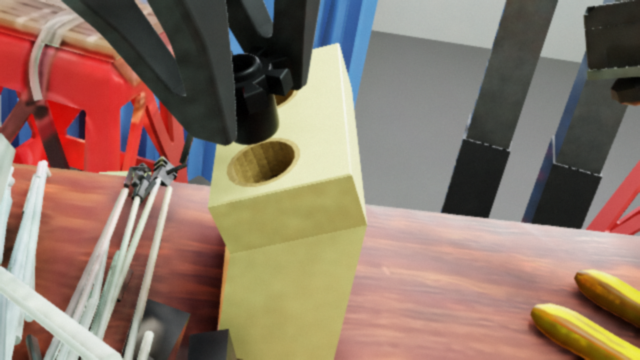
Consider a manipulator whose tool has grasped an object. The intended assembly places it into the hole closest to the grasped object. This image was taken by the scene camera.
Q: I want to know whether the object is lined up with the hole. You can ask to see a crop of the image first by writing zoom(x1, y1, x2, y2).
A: zoom(140, 40, 350, 250)
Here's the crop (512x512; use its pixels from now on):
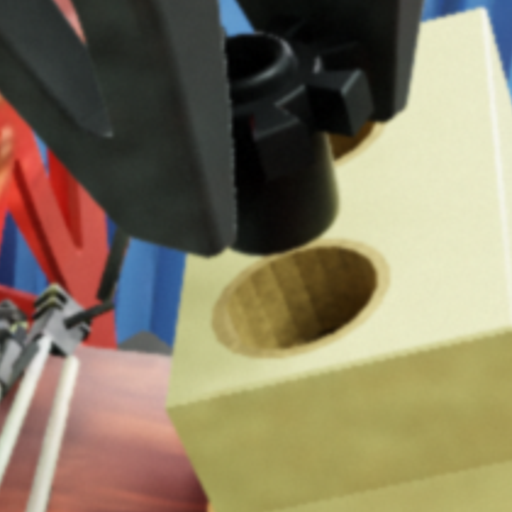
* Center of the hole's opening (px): (300, 296)
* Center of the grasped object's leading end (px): (280, 223)
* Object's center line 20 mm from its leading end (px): (232, 58)
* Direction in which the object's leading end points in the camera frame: [0.18, 0.78, 0.60]
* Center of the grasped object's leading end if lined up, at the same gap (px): (265, 207)
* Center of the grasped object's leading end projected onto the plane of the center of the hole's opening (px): (314, 312)
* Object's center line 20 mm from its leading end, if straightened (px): (218, 64)

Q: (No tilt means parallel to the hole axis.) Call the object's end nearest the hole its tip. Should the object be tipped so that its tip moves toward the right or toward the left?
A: Its tip should move toward the right.

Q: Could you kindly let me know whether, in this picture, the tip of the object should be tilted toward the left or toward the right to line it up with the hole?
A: The tip should be tilted toward the right.

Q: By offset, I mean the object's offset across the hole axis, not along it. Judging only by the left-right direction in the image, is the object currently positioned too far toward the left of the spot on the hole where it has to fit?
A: No

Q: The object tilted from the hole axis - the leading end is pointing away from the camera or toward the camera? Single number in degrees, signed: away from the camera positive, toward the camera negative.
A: -1

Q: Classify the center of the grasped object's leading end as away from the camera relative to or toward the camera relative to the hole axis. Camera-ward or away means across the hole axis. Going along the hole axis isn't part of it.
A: Toward

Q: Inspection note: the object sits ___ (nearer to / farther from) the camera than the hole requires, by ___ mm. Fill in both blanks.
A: Nearer to, 4.0 mm
